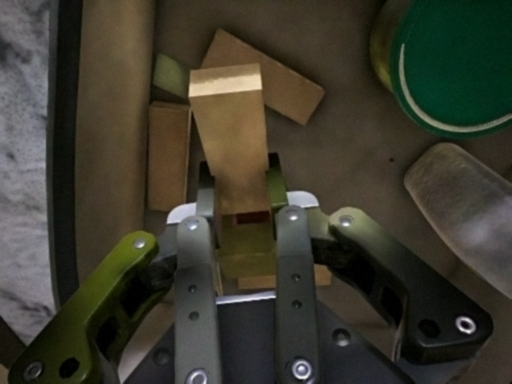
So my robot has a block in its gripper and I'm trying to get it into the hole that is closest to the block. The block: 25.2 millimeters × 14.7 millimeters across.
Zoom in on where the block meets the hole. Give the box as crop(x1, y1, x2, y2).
crop(120, 0, 400, 280)
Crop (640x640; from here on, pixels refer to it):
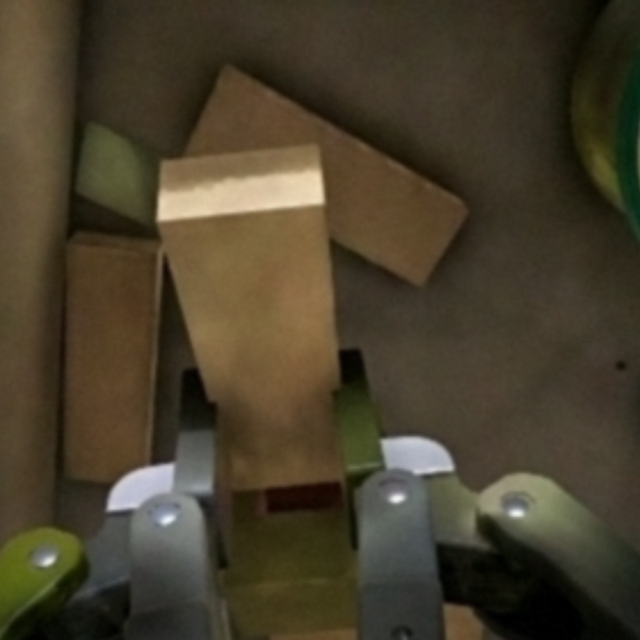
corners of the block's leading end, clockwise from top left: [233, 438], [343, 427], [349, 481], [234, 492]
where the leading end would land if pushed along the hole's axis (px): [296, 504]
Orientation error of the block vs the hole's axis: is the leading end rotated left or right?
right
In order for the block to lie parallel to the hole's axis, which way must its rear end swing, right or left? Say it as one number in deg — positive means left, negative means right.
-2
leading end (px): [290, 459]
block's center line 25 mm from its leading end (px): [277, 388]
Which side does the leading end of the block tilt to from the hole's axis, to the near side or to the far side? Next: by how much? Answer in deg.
7° to the near side
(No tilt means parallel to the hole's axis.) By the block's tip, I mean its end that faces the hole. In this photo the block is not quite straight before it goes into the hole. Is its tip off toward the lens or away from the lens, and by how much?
Toward the lens, 7°
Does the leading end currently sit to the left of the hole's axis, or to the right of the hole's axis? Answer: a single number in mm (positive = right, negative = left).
-4.1
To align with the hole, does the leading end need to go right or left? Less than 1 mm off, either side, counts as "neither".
right
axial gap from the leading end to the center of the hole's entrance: 24.4 mm
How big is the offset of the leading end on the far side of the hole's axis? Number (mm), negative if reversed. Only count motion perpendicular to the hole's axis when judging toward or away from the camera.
-5.9
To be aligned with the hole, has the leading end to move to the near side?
no
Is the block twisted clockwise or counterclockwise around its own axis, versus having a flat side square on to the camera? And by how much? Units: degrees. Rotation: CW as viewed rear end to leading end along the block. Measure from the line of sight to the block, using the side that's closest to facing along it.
6° clockwise
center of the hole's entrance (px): [310, 481]
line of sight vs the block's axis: 35°
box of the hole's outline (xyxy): [257, 451, 364, 513]
